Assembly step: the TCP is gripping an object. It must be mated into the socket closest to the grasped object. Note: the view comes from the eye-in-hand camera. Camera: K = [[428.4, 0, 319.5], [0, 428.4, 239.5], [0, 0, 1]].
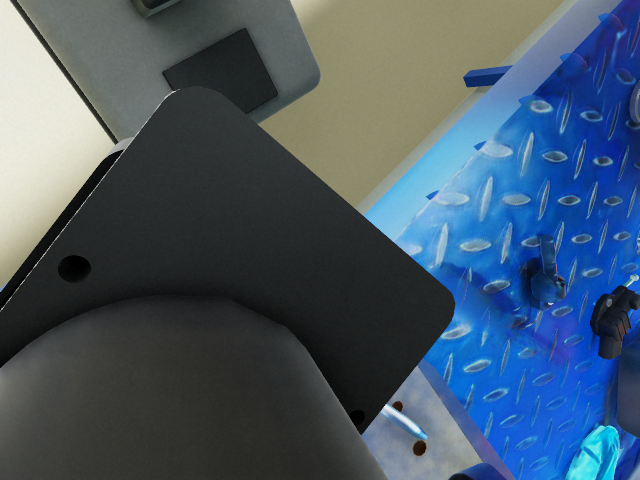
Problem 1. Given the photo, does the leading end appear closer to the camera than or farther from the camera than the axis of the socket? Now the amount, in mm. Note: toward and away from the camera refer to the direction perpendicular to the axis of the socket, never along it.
4.1 mm closer
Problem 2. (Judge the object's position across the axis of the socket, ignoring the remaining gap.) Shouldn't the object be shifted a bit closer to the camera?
No
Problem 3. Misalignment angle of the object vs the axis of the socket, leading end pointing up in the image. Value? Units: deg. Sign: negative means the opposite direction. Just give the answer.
-3
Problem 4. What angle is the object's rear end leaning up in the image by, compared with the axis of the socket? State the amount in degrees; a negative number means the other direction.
3
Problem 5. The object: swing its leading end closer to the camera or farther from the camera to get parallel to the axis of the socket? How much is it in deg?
16° farther
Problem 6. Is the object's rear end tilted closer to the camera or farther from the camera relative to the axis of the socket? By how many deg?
16° farther
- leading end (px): [425, 437]
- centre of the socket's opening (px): [419, 448]
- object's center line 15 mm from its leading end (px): [403, 422]
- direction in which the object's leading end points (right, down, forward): [0.76, 0.59, 0.27]
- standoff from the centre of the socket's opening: 4.9 mm
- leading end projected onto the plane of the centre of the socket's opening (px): [431, 440]
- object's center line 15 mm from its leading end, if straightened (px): [408, 427]
